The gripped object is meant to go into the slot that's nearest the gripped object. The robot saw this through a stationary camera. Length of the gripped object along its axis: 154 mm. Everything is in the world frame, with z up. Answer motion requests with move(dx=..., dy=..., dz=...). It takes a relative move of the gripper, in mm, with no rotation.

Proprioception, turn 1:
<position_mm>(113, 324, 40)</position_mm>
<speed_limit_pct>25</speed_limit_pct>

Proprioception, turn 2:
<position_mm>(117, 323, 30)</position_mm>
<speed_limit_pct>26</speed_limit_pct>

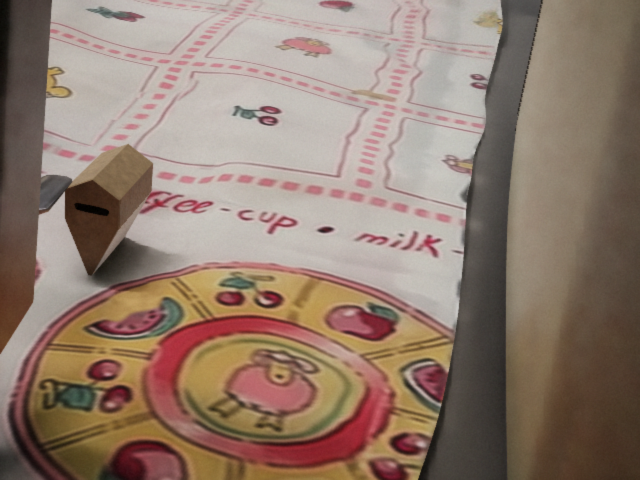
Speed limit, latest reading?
26%
